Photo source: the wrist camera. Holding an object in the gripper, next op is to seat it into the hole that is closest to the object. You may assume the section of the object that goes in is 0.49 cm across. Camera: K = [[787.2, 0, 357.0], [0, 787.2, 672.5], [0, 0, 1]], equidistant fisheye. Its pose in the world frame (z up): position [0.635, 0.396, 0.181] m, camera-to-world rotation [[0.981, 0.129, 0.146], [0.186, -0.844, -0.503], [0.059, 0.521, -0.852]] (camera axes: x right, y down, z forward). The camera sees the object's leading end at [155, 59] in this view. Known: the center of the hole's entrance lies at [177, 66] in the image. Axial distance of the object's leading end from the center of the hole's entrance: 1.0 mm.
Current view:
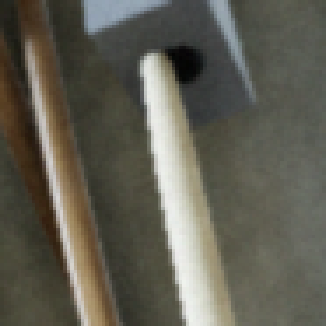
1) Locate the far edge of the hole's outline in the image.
[181, 84]

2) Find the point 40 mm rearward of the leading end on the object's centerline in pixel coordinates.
[201, 280]

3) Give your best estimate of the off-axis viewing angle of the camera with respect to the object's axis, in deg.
41°

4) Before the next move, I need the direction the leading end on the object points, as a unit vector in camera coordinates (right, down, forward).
[-0.24, -0.97, 0.04]

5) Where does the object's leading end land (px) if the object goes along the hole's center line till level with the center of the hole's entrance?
[154, 55]

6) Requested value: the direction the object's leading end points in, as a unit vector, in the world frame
[-0.36, 0.75, -0.55]

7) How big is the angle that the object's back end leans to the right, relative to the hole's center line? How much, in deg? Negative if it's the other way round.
0

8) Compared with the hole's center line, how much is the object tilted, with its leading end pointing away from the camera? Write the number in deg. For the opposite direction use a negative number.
0

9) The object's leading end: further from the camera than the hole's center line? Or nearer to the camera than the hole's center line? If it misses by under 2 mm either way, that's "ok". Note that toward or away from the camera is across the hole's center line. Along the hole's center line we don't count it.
nearer

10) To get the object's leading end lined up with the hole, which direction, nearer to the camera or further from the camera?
further

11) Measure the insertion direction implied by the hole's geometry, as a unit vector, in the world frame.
[-0.35, 0.75, -0.55]

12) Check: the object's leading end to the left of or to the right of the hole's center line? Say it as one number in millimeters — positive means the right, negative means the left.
-2.8
